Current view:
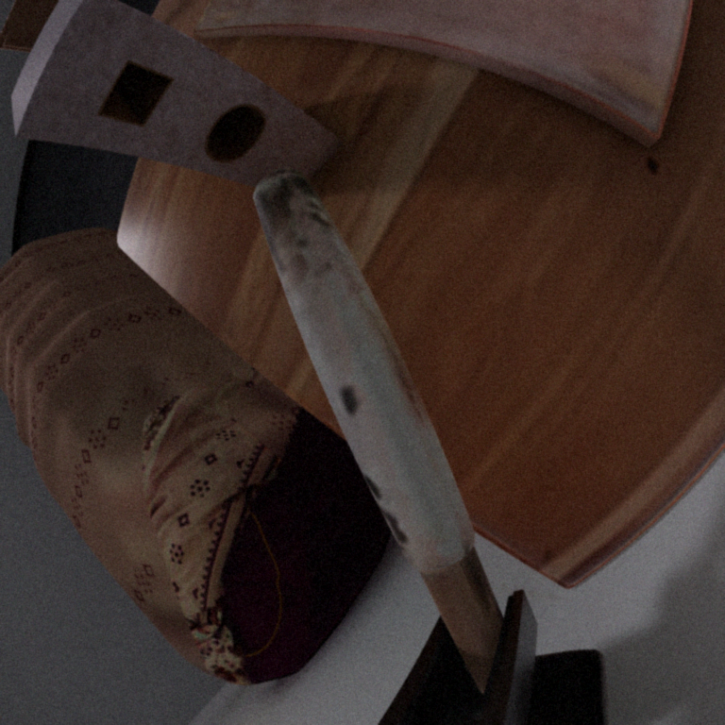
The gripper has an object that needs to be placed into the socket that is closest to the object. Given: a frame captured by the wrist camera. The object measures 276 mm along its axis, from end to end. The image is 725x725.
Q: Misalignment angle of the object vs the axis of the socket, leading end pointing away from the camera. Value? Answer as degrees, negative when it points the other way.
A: +7

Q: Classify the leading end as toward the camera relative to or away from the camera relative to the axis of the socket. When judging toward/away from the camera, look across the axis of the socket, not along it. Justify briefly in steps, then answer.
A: Leading end at (279, 184), socket at (236, 134)
Gap along the axis ≈ 29.6 mm
Pushed straight in, it lands at (242, 148)
Its miss has a component of 14.7 px away from the camera
Scale that way ≈ 1.51 px/mm
Offset = 14.7 / 1.51 = 9.7 mm
Final answer: away

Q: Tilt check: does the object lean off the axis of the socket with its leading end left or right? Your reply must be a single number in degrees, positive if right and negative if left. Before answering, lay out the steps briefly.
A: Leading end at (279, 184)
50 mm back along its center line: (324, 287)
If it were straight, that would be at (360, 268)
The difference has a component of 37.5 px left
At about 2.84 px/mm, that's 37.5 / 2.84 = 13.2 mm
Its back end leans asin(13.2 / 50) = 15° that way, so its leading end points right
Final answer: +15

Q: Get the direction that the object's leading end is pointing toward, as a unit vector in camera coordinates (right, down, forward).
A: [-0.41, -0.90, 0.14]
